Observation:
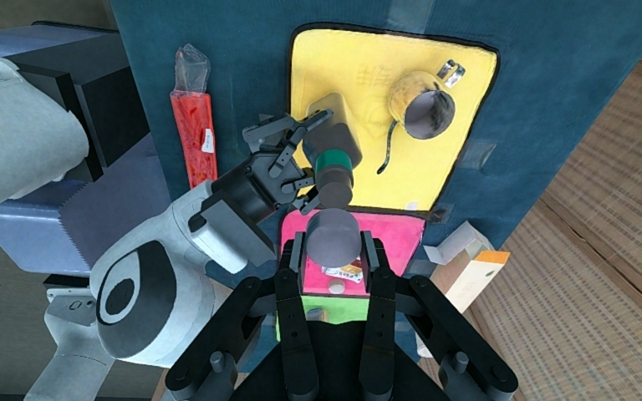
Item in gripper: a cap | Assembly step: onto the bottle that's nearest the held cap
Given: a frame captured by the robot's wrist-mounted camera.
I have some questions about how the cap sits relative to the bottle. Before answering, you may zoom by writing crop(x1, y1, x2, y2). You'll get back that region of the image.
crop(230, 120, 400, 290)
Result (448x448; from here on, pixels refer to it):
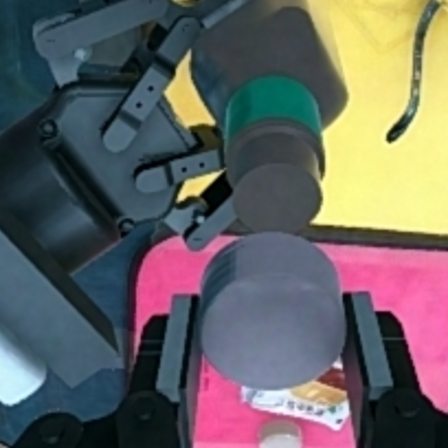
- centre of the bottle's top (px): (277,200)
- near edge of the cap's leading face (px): (265,231)
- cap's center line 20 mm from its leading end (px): (271,338)
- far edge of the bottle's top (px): (279,235)
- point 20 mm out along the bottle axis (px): (280,237)
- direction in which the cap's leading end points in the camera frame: [0.01, -0.51, 0.86]
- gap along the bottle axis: 54.6 mm
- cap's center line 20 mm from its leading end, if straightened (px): (273,345)
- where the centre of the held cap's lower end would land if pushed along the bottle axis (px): (263,177)
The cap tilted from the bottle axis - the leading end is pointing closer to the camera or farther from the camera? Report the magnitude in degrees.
farther, 7°
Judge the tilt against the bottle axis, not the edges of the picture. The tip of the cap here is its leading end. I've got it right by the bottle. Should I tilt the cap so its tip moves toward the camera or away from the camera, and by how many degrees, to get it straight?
Tip toward the camera, 7°
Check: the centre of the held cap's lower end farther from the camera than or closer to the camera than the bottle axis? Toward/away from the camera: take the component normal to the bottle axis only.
closer
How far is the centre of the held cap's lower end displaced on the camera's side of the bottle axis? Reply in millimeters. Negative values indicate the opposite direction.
10.3
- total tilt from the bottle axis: 7°
